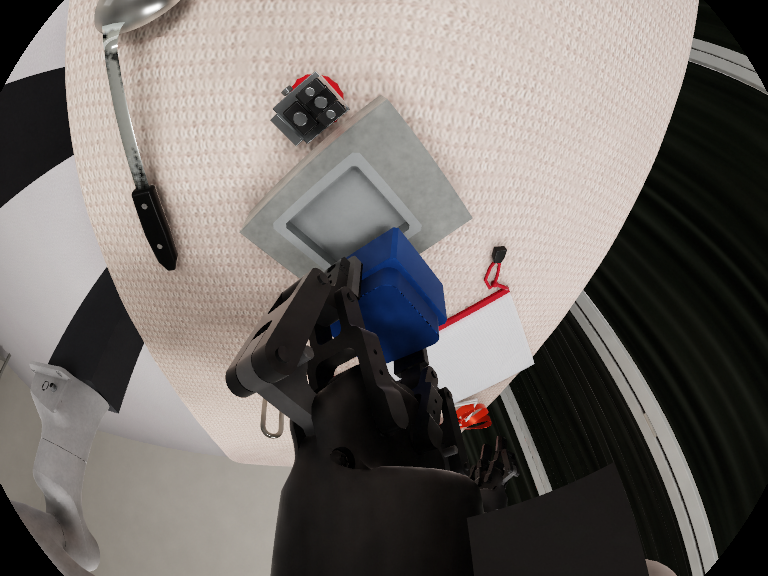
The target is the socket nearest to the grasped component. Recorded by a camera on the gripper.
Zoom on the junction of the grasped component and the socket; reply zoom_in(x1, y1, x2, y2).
zoom_in(230, 80, 510, 360)
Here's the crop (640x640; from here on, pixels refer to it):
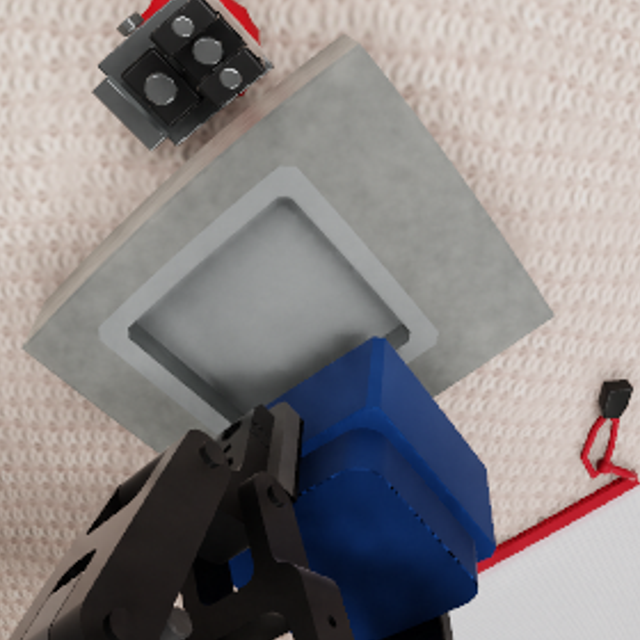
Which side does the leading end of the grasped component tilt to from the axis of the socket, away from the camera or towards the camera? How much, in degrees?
away, 5 deg
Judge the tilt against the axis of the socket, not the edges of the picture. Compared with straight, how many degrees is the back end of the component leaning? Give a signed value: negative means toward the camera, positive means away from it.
-5°
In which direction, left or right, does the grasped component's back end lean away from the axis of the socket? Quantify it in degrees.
left, 12 deg
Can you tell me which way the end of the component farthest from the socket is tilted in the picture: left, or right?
Left
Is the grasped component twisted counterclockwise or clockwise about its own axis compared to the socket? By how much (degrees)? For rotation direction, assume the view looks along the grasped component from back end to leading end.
0 deg
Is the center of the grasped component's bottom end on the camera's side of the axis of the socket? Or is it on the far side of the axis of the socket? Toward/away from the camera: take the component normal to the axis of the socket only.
far side
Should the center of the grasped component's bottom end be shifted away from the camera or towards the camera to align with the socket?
towards
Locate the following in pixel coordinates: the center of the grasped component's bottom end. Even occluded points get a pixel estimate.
[356, 451]
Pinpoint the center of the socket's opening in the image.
[270, 332]
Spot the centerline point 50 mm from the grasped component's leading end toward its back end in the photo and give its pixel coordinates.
[342, 569]
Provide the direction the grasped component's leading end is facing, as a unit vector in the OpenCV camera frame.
[0.08, -0.62, 0.78]
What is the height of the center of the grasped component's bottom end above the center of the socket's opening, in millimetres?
17 mm
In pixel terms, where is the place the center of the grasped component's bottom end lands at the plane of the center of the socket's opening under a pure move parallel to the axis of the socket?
[349, 419]
